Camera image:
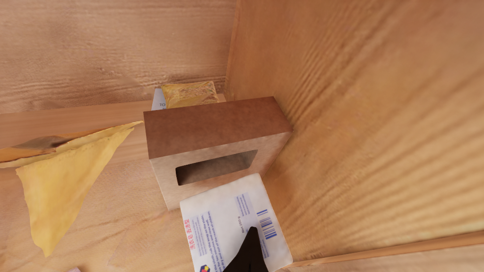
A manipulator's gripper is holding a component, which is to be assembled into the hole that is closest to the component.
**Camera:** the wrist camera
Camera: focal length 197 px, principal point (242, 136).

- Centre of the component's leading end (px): (221, 187)
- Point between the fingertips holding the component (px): (252, 231)
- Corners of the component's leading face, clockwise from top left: (178, 200), (257, 170), (255, 178), (190, 203)
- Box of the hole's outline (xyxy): [174, 148, 259, 186]
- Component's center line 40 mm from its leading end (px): (235, 232)
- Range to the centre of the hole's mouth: 18.6 cm
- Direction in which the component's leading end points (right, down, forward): [-0.35, -0.86, 0.37]
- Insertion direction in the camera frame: [-0.34, -0.80, 0.50]
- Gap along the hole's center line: 16 mm
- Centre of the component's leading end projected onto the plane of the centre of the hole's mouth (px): (216, 172)
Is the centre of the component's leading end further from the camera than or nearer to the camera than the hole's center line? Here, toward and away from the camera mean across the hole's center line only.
Further
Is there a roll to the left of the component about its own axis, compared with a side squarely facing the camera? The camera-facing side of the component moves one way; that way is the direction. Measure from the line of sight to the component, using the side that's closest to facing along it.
Yes
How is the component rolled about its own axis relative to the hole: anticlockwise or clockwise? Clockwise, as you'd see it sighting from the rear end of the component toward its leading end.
Anticlockwise
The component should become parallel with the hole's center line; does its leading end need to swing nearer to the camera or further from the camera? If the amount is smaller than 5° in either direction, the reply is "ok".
Further
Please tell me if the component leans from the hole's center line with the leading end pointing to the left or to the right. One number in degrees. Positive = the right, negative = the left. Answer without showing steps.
-0.7
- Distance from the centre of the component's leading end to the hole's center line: 11 mm
